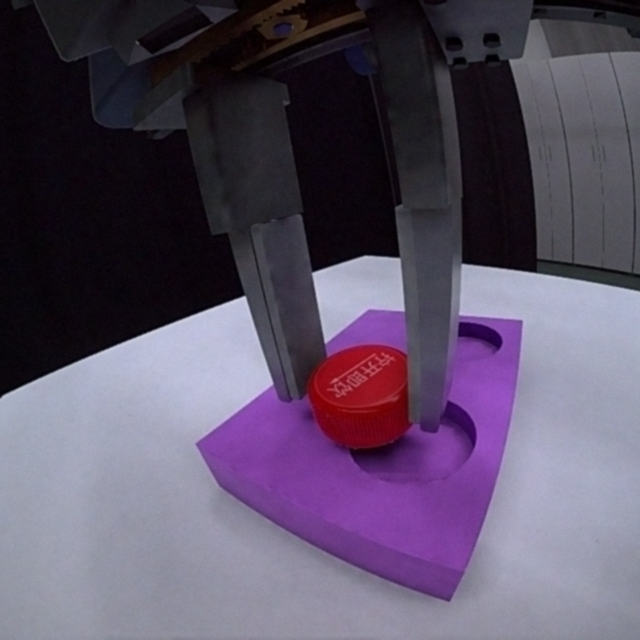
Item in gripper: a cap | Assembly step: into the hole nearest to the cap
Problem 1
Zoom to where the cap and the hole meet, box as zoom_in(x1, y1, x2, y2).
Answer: zoom_in(220, 240, 570, 590)
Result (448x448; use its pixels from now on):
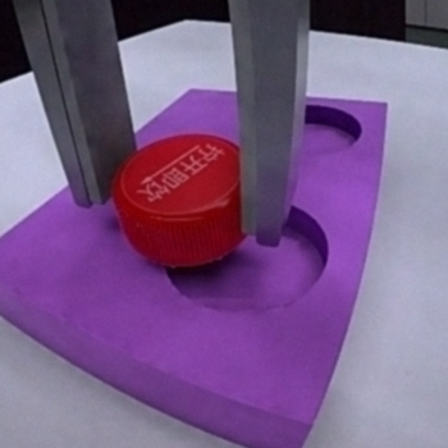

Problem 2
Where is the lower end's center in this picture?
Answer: (189, 214)

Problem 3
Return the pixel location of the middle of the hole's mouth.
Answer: (245, 247)

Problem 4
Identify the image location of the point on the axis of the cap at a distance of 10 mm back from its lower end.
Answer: (182, 180)

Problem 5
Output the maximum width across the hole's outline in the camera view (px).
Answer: 166 px

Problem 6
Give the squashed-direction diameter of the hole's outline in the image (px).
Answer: 114 px

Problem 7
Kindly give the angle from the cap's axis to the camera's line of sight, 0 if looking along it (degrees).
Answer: 46 degrees

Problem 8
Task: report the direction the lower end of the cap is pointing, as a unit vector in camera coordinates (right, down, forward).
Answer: [0.22, 0.87, 0.45]

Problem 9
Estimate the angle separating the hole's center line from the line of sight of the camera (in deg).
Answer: 46 degrees

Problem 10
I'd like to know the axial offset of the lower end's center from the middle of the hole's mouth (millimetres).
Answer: 5.1 mm

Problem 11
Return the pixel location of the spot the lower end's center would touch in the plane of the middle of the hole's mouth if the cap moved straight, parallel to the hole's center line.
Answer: (191, 231)

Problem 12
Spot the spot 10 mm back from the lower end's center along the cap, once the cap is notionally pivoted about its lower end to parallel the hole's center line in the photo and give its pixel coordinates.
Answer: (184, 176)

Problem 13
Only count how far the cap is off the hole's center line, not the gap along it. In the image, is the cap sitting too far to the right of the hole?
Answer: No

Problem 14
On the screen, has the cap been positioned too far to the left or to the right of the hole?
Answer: It has been positioned too far to the left.

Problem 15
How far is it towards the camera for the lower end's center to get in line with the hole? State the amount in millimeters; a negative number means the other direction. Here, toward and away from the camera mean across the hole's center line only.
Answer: 6.9

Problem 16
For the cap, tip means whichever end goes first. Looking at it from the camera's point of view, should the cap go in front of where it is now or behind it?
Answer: front

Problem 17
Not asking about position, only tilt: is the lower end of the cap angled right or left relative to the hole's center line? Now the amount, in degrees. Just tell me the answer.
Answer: Right, 1 degree

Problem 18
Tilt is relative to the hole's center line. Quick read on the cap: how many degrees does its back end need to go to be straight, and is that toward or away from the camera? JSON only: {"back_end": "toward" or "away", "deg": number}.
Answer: {"back_end": "away", "deg": 6}

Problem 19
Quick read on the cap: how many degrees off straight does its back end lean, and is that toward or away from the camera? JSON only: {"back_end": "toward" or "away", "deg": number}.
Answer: {"back_end": "toward", "deg": 6}

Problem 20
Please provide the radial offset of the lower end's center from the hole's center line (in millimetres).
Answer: 13.5 mm

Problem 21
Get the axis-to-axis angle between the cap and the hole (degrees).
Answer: 6 degrees
